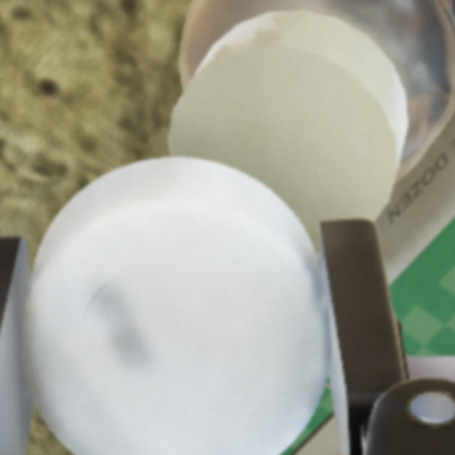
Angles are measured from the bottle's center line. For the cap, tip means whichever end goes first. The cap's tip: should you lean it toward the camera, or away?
toward
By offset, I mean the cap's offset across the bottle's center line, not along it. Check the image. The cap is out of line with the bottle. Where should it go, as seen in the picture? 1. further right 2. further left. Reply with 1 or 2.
1
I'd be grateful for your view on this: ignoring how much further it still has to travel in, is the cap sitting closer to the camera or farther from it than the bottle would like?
farther
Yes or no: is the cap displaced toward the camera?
No
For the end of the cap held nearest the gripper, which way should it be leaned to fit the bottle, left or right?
left
